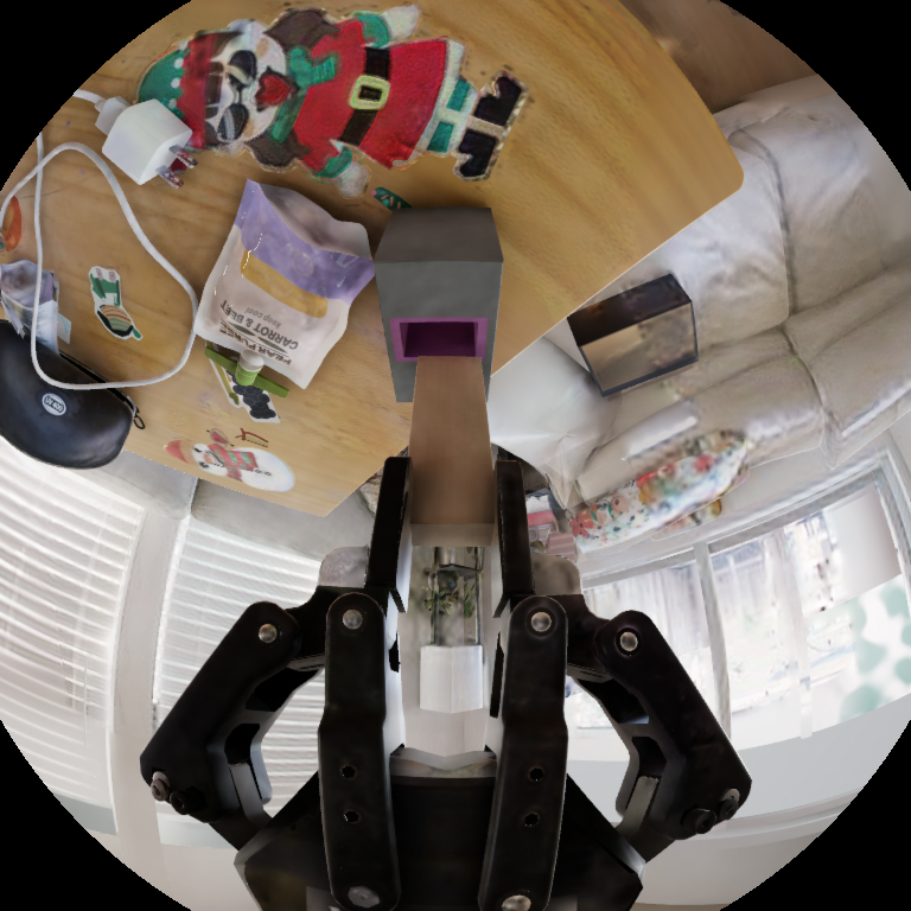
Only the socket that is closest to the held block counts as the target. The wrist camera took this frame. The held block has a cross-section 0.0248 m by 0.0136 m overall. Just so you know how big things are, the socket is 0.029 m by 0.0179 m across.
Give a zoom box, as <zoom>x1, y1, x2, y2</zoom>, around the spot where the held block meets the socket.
<zoom>230, 260, 640, 670</zoom>
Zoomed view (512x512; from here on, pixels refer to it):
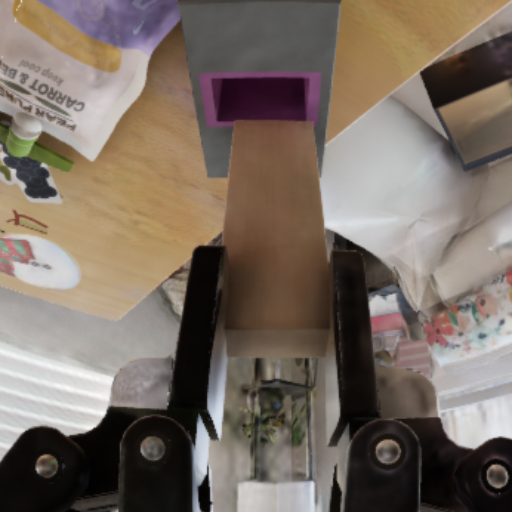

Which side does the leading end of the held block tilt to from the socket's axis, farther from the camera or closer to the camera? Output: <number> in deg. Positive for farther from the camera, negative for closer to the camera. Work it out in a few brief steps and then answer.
If it were straight, the held block would be seen about 45° from end-on
It's seen about 36° from end-on
Its back end leans 45 - 36 = 9° closer to the camera, so its leading end points farther from the camera
So: 9

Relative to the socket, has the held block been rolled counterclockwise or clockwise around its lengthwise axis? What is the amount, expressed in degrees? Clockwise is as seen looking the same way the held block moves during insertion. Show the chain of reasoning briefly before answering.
Across its leading end, its midline runs from (235, 136) to (311, 137)
Matched to the socket, that would run from (235, 137) to (311, 137)
So it's rolled about 2° clockwise
So: clockwise, 2°

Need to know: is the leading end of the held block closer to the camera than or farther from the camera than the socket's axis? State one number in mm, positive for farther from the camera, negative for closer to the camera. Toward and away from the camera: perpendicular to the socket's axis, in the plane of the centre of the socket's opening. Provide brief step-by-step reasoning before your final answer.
Leading end at (273, 137), socket at (260, 100)
Gap along the axis ≈ 2.5 mm
Pushed straight in, it lands at (273, 131)
Its miss has a component of 31.1 px farther from the camera
Scale that way ≈ 2.3 px/mm
Offset = 31.1 / 2.3 = 13.5 mm
So: 13.5

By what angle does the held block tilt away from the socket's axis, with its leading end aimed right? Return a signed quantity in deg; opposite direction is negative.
0

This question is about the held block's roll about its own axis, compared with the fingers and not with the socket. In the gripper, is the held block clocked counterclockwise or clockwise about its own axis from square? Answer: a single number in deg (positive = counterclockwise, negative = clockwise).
-1

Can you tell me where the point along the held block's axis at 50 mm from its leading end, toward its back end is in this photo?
(273, 256)

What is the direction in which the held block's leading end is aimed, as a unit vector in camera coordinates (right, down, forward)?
[-0.01, -0.76, 0.65]

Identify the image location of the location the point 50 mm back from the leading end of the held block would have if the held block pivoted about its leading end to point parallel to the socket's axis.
(271, 274)

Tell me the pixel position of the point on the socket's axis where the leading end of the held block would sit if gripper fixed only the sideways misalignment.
(260, 105)
